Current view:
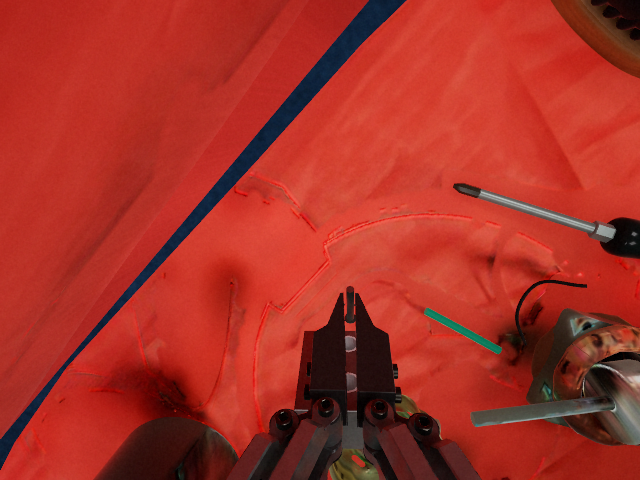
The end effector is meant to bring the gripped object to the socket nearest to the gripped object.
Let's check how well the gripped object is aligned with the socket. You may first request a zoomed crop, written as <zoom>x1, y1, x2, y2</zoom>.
<zoom>300, 260, 400, 360</zoom>
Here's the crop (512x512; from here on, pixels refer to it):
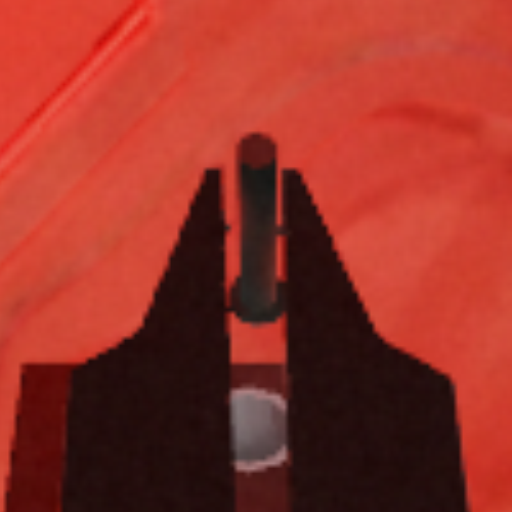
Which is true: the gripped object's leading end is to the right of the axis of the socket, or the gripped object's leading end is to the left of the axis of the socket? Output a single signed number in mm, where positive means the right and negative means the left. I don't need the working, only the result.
1.6
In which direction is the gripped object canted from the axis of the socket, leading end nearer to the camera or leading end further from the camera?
further
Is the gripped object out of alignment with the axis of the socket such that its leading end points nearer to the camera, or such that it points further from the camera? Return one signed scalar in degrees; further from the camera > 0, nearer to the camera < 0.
15
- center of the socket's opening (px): [247, 428]
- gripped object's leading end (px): [258, 306]
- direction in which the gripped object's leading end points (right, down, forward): [0.07, 0.67, 0.74]
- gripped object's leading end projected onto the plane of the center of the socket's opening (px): [262, 430]
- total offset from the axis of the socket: 1.6 mm
